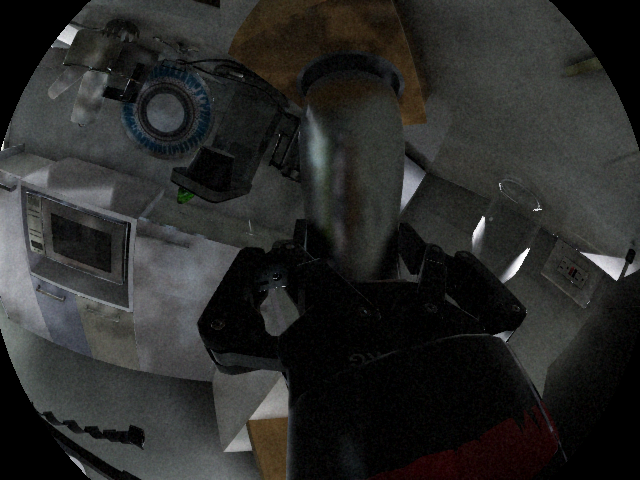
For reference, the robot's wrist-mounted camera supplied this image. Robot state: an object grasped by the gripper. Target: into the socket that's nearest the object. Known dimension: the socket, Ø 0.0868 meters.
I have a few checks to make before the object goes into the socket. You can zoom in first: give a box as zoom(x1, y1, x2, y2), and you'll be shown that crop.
zoom(210, 10, 530, 330)
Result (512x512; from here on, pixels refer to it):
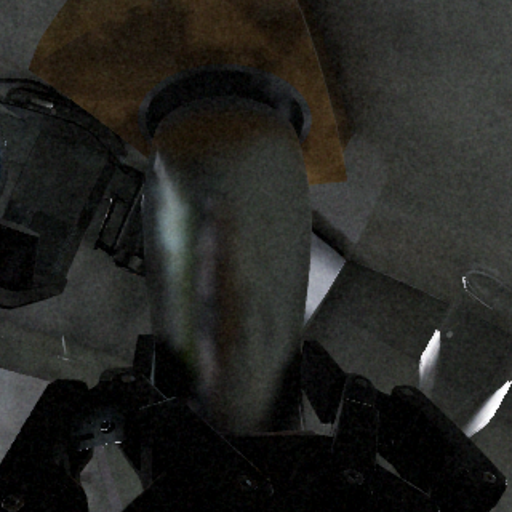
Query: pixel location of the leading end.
(225, 139)
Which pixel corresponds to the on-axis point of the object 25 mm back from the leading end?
(226, 175)
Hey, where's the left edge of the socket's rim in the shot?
(146, 128)
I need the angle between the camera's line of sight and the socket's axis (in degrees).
50
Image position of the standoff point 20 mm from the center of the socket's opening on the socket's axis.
(225, 152)
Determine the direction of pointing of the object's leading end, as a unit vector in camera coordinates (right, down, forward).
[0.03, -1.00, 0.02]
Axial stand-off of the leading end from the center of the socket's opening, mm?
5.7 mm
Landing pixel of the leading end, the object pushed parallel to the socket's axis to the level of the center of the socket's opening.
(225, 132)
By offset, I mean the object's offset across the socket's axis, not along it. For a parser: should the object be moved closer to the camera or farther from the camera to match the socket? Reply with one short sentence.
It should be moved closer to the camera.
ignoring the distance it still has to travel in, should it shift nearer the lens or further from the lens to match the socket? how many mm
nearer the lens, 6.5 mm
